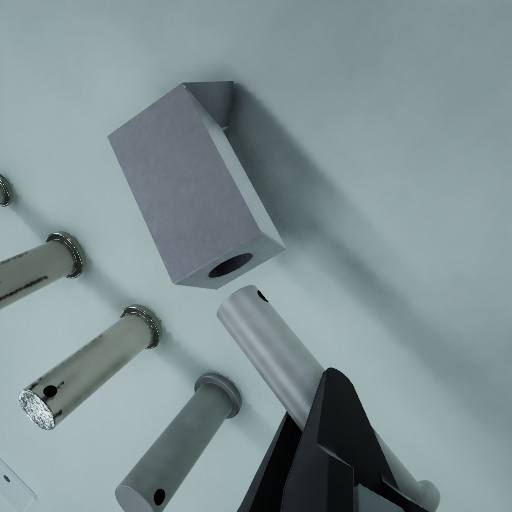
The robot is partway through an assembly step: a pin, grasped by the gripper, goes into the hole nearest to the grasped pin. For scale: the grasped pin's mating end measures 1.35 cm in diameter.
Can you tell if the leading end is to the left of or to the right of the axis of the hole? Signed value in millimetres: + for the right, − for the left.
-3.0
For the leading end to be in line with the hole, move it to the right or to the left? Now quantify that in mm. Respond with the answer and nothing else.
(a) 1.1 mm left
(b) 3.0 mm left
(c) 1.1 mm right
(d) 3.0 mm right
d
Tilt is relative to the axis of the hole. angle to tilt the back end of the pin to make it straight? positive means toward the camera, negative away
-10°
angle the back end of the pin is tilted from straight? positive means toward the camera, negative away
+10°
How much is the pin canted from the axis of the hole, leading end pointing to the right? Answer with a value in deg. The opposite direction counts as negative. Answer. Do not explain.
-12
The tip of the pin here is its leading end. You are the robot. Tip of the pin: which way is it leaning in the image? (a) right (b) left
b
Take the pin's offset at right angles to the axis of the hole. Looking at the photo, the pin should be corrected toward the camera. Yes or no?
No
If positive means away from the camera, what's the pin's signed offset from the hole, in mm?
-2.2 mm
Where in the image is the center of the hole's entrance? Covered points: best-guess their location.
(230, 265)
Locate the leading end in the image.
(236, 301)
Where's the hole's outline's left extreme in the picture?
(208, 276)
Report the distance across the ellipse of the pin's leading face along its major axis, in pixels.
49
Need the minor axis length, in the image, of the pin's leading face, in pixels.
16
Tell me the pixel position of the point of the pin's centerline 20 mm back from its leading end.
(281, 359)
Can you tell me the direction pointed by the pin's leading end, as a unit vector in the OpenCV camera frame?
[-0.60, -0.70, 0.39]
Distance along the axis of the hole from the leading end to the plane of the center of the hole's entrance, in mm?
10.3 mm
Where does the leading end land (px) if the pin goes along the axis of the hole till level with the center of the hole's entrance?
(220, 268)
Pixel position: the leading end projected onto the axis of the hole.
(246, 297)
